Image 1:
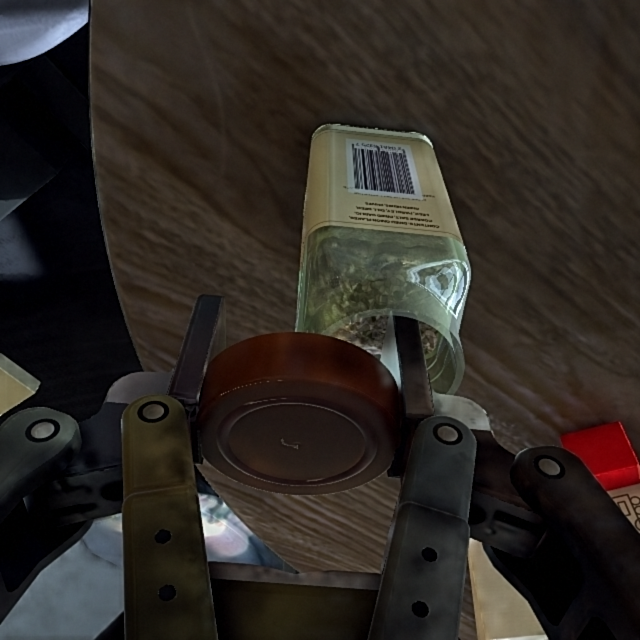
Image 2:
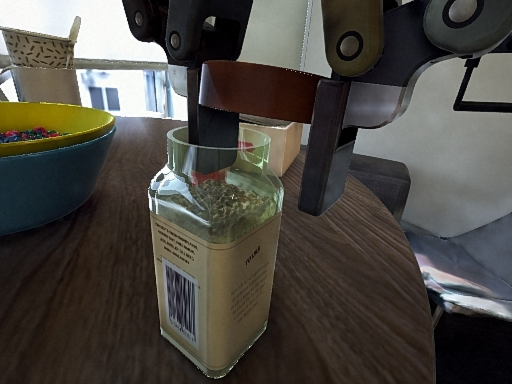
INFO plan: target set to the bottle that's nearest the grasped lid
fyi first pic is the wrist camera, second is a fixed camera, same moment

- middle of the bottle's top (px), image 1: (383, 372)
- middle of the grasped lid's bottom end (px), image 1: (299, 399)
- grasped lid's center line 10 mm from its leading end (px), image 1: (297, 436)
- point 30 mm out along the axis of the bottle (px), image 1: (393, 473)
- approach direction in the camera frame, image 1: [0.01, -0.62, 0.79]
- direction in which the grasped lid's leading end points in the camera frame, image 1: [0.03, -0.72, 0.70]
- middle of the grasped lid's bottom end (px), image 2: (267, 114)
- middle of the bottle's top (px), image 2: (220, 135)
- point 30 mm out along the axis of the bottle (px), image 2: (222, 45)
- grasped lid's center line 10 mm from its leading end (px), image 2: (272, 82)
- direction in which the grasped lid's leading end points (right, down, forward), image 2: [-0.15, 0.94, 0.30]
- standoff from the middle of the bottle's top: 10.5 mm
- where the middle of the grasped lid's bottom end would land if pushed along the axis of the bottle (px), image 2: (264, 146)
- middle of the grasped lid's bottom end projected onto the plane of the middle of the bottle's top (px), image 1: (301, 367)
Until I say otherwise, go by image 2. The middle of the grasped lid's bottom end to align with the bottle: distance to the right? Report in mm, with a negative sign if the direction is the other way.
-16.1
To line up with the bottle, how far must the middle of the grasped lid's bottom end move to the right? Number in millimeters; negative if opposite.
-16.1
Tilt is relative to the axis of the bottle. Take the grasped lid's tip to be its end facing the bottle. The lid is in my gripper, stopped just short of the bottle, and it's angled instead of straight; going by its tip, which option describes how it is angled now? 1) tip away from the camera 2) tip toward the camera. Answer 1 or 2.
2
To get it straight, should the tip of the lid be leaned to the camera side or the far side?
Lean it 6° to the far side.
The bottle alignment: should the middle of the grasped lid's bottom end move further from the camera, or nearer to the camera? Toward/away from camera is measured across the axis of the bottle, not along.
further
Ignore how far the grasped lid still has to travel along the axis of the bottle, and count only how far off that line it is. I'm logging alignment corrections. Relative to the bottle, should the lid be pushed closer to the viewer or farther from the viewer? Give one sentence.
It should be pushed farther from the viewer.
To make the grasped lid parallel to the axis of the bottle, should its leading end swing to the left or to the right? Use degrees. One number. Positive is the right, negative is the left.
5
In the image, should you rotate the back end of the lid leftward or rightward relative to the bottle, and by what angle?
Leftward, 5°
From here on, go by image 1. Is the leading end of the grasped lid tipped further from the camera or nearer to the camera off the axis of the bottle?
nearer
